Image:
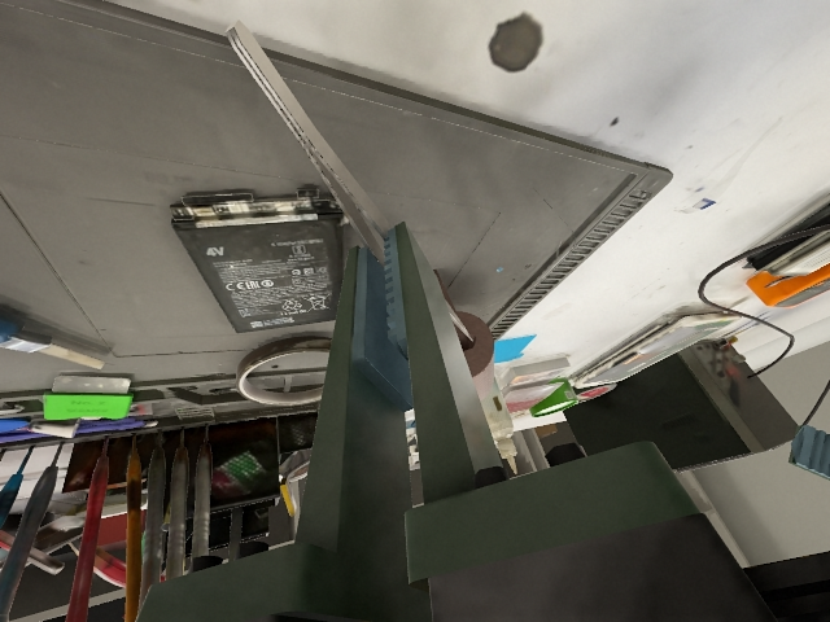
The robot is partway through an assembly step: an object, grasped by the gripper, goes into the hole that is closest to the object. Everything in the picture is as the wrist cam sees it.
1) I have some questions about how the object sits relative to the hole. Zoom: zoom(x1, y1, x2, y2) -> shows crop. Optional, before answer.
zoom(400, 280, 530, 410)
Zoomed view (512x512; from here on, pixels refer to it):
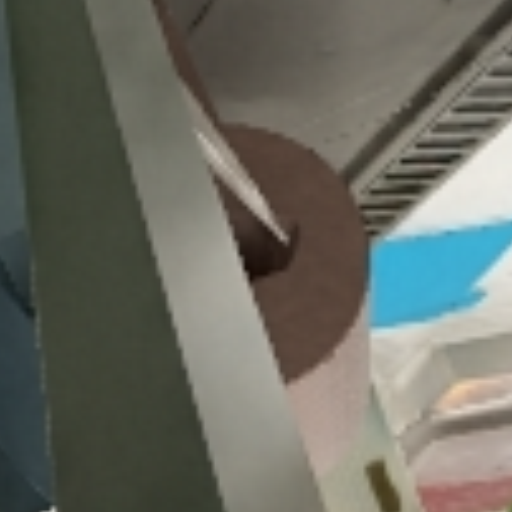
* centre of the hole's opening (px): (218, 254)
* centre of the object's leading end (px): (212, 261)
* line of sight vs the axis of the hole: 22.9°
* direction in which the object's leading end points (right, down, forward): [0.38, 0.50, 0.78]
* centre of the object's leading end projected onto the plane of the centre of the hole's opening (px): (220, 291)
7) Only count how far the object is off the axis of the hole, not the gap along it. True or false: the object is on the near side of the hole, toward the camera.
True
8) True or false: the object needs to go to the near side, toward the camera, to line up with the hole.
False
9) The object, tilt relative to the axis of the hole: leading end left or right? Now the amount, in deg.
right, 9.9°
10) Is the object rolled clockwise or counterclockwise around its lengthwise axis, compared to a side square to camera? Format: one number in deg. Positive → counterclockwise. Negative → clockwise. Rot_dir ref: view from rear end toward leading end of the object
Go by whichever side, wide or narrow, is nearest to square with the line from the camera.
-20.9
